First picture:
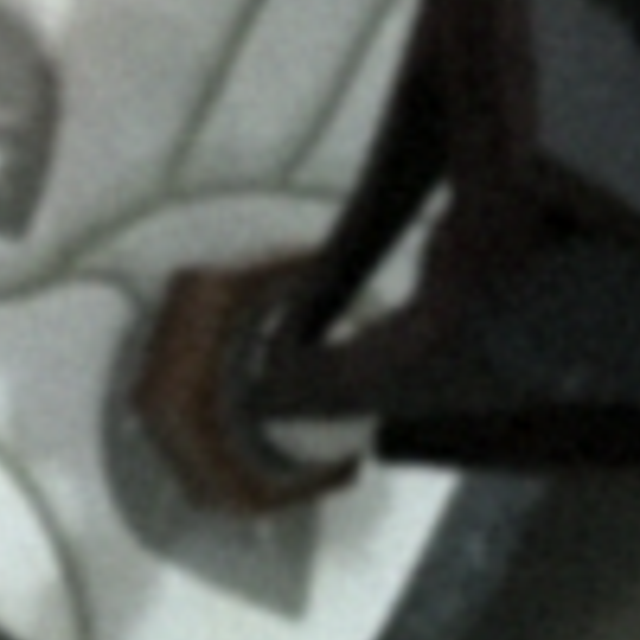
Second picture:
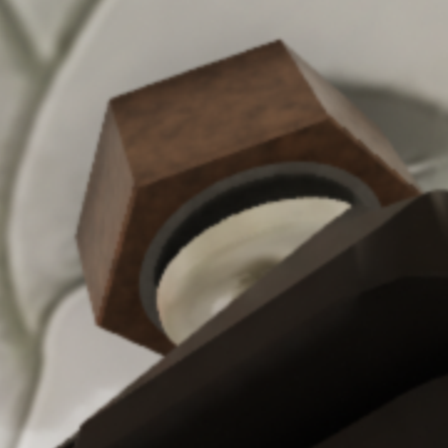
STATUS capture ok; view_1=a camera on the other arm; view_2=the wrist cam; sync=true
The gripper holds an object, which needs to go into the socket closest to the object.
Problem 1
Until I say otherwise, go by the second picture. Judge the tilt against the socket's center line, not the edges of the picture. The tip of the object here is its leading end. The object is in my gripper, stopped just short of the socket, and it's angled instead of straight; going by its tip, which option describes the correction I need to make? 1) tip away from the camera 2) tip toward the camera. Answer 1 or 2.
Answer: 1

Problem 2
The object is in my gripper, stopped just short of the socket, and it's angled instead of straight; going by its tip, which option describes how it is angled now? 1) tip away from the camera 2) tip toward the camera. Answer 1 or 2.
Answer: 2

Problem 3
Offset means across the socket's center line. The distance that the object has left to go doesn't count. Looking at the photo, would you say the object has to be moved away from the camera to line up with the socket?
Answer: Yes

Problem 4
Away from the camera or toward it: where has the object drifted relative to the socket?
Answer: Toward it

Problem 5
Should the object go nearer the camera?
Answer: No

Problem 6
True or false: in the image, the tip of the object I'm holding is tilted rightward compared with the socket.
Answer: True

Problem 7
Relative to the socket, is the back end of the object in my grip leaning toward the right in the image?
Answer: No

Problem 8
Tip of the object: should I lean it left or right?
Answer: Left.
